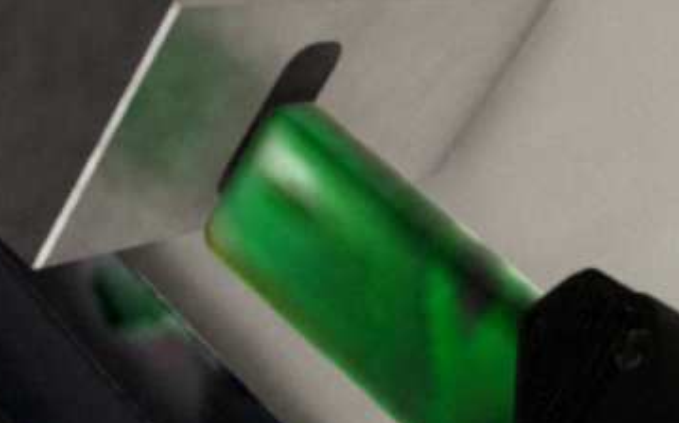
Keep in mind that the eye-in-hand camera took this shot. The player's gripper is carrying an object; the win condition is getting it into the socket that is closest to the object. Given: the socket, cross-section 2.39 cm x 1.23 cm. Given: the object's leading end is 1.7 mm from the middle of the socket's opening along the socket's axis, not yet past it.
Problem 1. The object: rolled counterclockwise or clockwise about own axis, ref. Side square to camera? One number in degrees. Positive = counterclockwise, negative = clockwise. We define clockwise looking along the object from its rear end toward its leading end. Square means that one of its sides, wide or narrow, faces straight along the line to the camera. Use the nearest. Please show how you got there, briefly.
Across its leading end, its midline runs from [213, 230] to [288, 95]
Square to the camera, that would run from [192, 228] to [307, 101]
So it's rolled about 29° counterclockwise
Answer: +29
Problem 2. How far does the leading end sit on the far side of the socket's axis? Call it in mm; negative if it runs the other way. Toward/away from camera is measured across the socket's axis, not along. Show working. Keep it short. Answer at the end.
Leading end at [249, 164], socket at [279, 119]
Gap along the axis ≈ 1.7 mm
Pushed straight in, it lands at [240, 155]
Its miss has a component of 5.3 px to the near side
Scale that way ≈ 3.24 px/mm
Offset = 5.3 / 3.24 = 1.6 mm
Answer: -1.6
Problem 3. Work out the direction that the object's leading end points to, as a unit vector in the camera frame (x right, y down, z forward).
[-0.72, -0.65, 0.25]
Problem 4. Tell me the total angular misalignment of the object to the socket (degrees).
2°
